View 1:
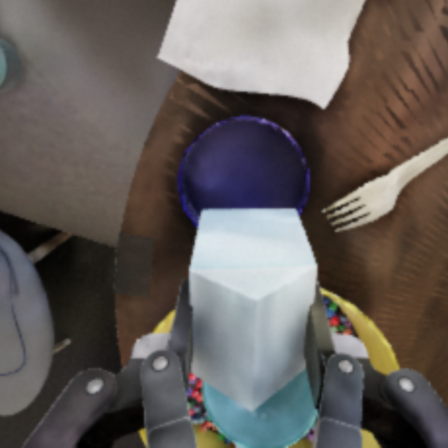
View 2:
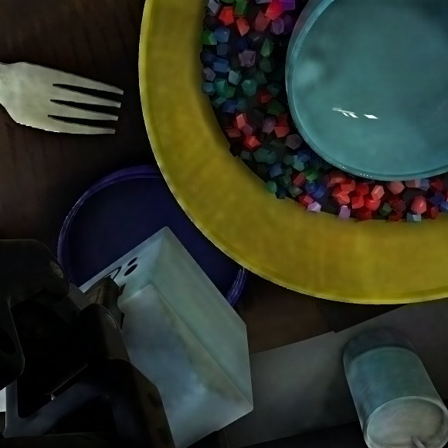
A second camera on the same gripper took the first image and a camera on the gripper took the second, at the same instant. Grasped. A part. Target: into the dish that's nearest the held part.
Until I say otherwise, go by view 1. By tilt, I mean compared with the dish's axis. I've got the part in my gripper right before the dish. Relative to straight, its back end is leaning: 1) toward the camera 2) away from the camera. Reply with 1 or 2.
2
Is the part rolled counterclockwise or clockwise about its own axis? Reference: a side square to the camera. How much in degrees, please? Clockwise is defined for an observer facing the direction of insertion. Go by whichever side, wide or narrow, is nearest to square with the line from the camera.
7° clockwise
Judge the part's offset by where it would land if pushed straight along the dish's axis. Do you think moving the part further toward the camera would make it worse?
No
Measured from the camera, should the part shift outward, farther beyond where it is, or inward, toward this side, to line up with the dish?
Inward
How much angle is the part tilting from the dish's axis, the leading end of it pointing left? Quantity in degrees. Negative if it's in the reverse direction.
+7
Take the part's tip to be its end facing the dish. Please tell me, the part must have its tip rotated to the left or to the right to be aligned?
To the right.
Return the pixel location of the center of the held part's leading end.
(247, 251)
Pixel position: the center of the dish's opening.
(243, 184)
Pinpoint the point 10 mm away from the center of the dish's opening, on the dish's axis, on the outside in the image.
(242, 188)
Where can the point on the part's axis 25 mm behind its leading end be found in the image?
(250, 280)
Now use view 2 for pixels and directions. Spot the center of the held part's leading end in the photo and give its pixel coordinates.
(152, 312)
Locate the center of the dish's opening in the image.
(151, 263)
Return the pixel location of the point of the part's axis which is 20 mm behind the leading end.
(146, 336)
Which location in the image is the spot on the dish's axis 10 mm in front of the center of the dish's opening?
(148, 273)
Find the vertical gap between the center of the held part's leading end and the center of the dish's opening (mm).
68.7
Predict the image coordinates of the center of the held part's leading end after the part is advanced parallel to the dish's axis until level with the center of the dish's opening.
(168, 234)
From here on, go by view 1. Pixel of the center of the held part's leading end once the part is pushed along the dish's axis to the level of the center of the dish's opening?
(253, 208)
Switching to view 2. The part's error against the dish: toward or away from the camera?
Toward
